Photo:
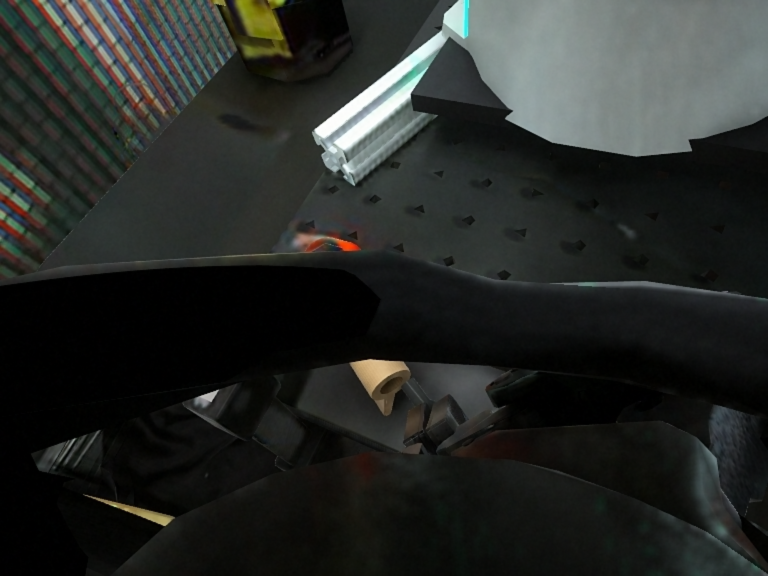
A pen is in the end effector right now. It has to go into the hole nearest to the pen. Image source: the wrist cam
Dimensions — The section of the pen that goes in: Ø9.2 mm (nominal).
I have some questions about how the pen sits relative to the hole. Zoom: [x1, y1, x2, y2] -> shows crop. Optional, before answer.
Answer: [350, 320, 450, 420]
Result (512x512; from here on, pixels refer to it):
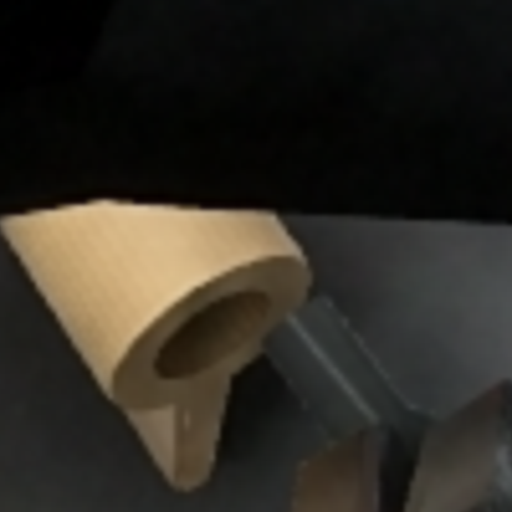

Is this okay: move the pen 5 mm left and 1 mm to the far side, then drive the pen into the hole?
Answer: Not yet. Swing the pen's rear end 2 deg left and 13 deg to the near side, pivoting on its leading end. Then make that move, and guide it straight in.
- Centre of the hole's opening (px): (212, 334)
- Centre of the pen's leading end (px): (292, 319)
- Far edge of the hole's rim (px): (227, 356)
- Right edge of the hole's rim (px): (268, 295)
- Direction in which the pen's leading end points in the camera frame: [-0.59, -0.74, 0.33]
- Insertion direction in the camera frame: [-0.51, -0.67, 0.54]
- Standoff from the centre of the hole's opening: 3 mm
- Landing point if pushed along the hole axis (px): (269, 287)
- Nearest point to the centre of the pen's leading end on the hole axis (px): (234, 367)
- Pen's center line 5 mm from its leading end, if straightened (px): (330, 373)
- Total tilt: 13 deg
